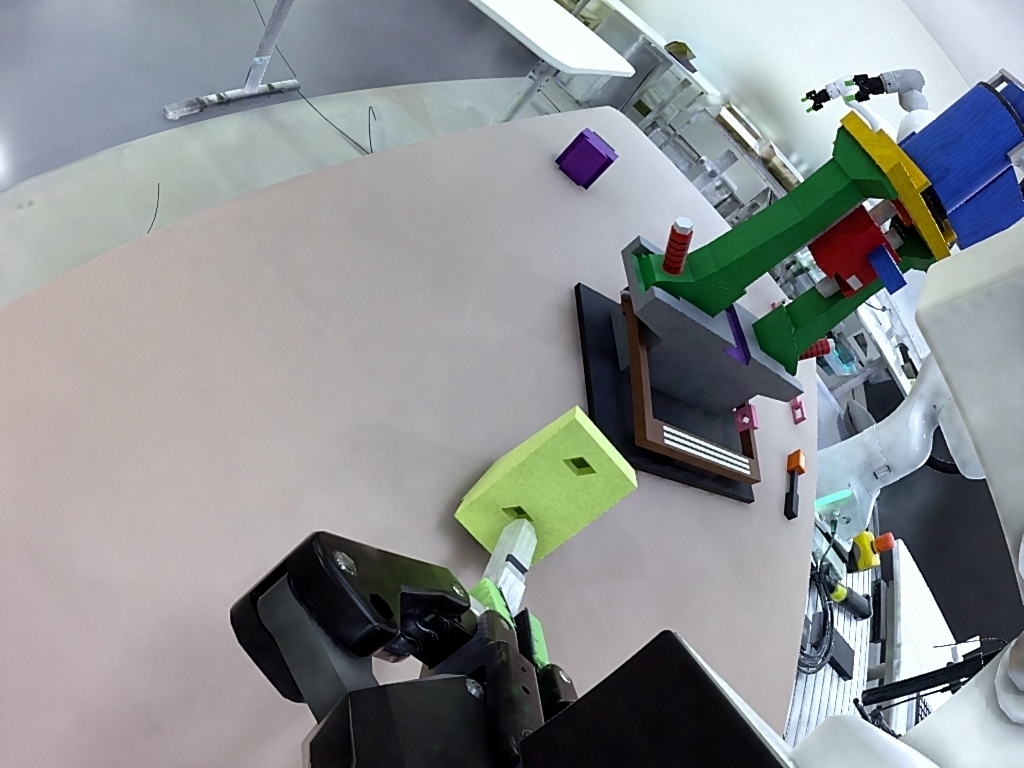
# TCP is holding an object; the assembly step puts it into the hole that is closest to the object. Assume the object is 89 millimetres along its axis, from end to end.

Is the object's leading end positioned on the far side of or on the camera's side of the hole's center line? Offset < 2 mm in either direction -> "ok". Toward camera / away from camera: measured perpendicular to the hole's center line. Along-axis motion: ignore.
ok

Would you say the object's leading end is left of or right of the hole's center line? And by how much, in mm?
Right, 4.7 mm

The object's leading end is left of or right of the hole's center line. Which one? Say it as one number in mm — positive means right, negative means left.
4.7

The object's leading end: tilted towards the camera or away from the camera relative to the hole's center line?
Towards

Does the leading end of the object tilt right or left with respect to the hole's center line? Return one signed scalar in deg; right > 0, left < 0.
1

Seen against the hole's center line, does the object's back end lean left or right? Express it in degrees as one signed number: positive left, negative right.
1
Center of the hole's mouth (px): (517, 514)
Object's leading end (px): (524, 523)
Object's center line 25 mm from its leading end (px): (515, 548)
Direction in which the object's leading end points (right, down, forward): [0.19, -0.22, 0.96]
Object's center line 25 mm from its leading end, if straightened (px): (517, 546)
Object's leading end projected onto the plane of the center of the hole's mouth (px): (526, 518)
